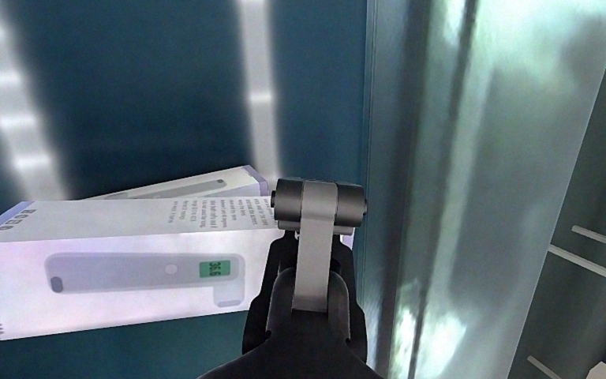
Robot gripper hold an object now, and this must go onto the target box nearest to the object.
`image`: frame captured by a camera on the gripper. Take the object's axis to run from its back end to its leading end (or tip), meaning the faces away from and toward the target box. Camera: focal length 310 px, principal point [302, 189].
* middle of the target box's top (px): [153, 240]
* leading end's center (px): [194, 233]
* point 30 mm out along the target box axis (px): [155, 264]
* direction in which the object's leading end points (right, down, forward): [-0.27, -0.32, 0.91]
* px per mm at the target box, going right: 1.6
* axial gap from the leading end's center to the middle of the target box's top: 26.9 mm
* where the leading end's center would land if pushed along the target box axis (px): [188, 215]
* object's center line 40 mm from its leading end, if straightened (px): [204, 268]
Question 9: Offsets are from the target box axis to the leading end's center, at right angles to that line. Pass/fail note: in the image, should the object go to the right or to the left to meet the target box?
To the left
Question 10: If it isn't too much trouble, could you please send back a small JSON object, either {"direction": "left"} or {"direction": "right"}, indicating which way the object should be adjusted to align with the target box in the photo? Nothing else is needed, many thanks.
{"direction": "left"}
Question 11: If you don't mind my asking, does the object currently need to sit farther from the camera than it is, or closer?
farther
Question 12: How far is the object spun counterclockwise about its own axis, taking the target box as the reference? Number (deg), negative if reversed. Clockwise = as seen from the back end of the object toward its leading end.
-9.7
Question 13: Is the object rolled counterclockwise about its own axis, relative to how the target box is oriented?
no
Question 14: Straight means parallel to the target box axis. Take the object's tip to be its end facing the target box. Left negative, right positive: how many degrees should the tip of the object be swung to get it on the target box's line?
-10.0°
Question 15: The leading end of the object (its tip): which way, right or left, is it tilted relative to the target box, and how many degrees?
Right, 10.0°
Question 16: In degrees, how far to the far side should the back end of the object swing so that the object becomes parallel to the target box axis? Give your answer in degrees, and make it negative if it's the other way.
2.3
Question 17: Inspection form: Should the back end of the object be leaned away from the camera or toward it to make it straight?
The back end should be leaned 2.3° away from the camera.
